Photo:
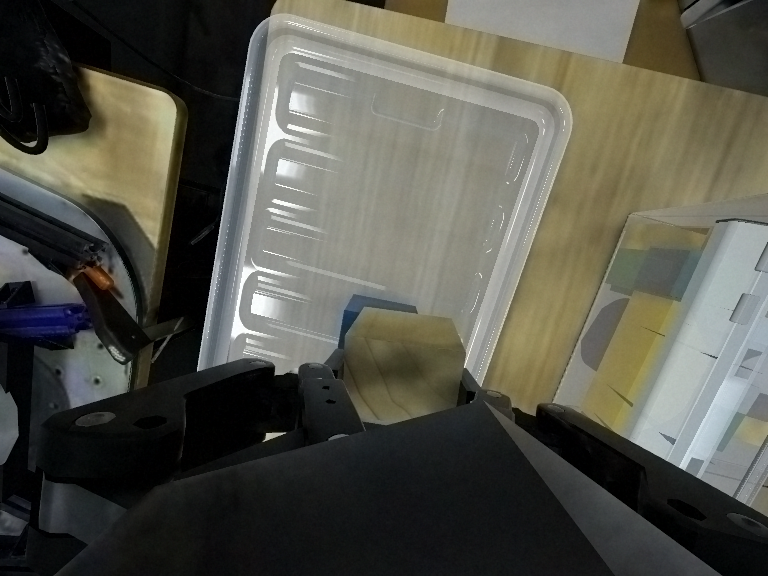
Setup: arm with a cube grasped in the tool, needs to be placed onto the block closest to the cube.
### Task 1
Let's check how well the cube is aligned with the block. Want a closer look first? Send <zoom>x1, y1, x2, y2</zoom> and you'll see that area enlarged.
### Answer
<zoom>240, 240, 500, 500</zoom>
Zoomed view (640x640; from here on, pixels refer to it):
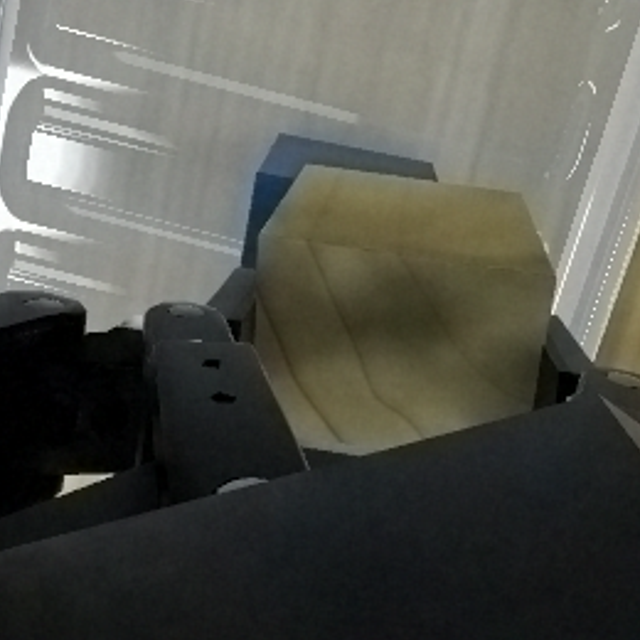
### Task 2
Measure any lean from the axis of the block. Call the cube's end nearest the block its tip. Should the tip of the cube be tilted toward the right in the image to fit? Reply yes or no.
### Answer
no
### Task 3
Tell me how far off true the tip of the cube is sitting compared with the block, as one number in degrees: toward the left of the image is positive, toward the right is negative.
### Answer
-4.0°
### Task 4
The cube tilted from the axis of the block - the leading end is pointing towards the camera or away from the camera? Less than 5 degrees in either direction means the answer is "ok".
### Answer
ok
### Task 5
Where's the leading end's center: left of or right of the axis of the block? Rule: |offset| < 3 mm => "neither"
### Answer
Right
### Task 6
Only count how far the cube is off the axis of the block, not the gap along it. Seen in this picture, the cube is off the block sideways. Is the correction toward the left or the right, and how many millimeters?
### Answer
Toward the left, 16.7 mm
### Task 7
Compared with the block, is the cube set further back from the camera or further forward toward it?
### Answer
Further forward
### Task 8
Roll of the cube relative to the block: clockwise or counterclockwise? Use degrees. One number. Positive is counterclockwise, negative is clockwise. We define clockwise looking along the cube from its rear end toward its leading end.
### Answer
4.4
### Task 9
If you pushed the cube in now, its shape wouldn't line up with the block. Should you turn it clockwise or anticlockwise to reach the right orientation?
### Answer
Turn it clockwise.
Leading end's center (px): [399, 282]
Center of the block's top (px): [333, 280]
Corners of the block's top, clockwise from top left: [255, 170], [447, 208], [407, 384], [224, 348]
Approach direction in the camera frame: [0.03, -0.19, 0.98]
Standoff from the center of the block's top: 26.3 mm
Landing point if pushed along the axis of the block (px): [396, 244]
